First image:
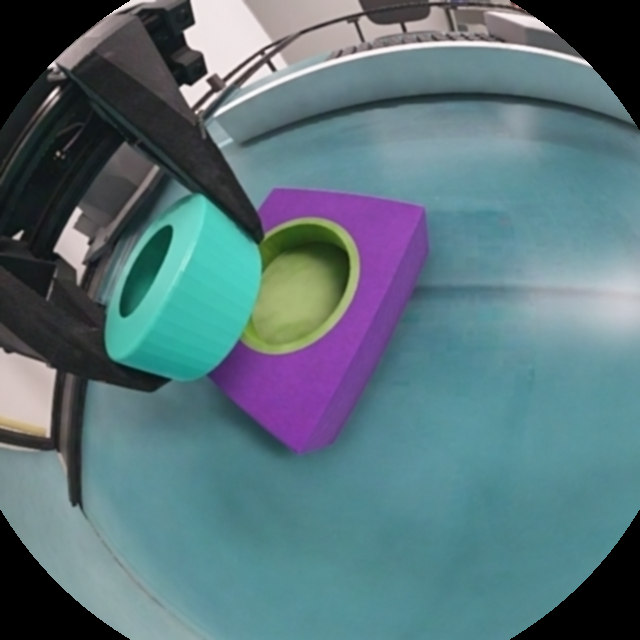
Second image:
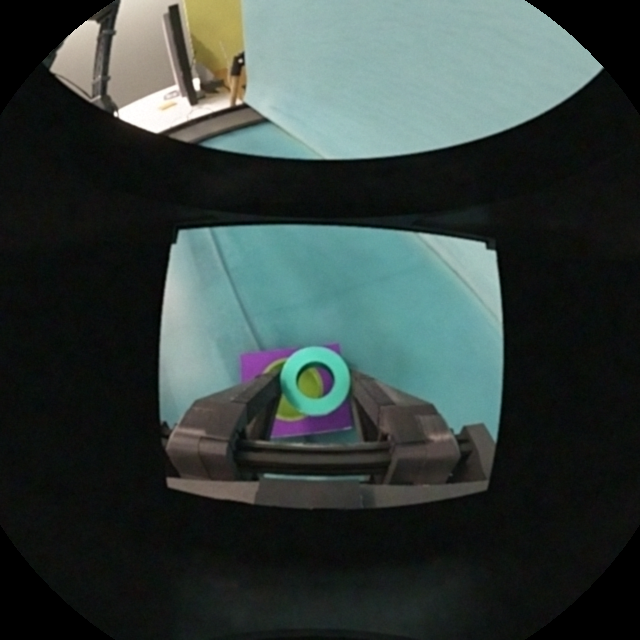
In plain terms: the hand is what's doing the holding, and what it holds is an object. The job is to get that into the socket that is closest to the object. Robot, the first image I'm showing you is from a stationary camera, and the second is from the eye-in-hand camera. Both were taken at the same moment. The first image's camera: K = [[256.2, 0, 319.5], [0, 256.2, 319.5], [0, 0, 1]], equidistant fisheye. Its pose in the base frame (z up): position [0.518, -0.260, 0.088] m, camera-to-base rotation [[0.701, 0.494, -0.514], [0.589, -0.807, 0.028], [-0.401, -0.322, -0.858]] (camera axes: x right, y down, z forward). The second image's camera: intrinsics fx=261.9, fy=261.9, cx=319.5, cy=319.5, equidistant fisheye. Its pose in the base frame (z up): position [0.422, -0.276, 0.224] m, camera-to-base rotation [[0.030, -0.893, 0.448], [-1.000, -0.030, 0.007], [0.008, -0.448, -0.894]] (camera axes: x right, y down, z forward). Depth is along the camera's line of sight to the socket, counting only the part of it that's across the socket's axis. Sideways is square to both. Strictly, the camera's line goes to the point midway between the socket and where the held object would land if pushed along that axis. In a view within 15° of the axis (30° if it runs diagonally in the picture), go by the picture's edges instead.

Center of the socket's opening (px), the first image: [284, 278]
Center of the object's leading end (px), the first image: [200, 301]
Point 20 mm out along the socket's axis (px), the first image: [247, 245]
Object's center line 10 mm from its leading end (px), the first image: [171, 285]
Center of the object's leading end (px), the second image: [315, 384]
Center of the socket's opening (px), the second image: [290, 388]
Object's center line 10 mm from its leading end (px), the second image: [315, 382]
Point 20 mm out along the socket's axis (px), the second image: [287, 382]
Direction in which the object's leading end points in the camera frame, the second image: [-0.01, 0.39, 0.92]
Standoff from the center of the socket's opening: 21.0 mm
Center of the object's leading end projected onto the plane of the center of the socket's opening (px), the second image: [315, 390]
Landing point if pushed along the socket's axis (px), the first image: [248, 325]
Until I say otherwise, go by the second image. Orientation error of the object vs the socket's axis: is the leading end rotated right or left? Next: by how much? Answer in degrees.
0 deg
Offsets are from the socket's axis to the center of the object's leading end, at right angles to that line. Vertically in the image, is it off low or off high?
Low
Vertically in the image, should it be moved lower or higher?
Higher
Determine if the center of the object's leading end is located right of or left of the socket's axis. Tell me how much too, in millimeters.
19.6 mm right
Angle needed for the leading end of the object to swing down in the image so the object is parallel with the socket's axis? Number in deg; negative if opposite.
4
